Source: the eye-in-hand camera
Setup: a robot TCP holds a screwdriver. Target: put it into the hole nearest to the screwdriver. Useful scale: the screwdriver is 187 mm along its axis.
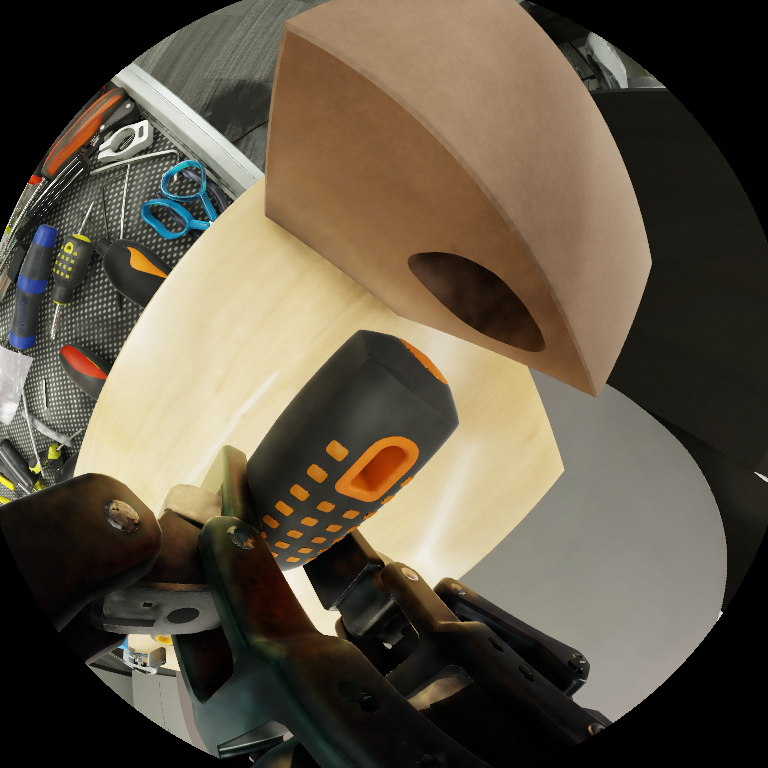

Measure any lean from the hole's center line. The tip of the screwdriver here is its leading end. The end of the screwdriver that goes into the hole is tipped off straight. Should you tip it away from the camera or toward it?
away
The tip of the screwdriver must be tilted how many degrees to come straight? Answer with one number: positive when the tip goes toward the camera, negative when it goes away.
-8°
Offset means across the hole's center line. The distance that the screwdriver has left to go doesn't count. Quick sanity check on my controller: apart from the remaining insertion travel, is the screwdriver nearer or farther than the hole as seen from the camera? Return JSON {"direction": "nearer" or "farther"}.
{"direction": "nearer"}
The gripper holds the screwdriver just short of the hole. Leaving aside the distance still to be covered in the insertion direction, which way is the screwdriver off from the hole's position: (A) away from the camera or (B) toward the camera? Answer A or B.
B
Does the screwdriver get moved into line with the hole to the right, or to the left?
right
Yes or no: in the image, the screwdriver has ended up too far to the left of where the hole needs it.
Yes
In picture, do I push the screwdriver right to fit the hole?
Yes
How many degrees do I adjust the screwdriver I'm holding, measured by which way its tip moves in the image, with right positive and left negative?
-8°
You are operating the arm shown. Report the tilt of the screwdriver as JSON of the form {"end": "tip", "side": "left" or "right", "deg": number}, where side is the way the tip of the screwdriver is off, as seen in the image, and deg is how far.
{"end": "tip", "side": "right", "deg": 8}
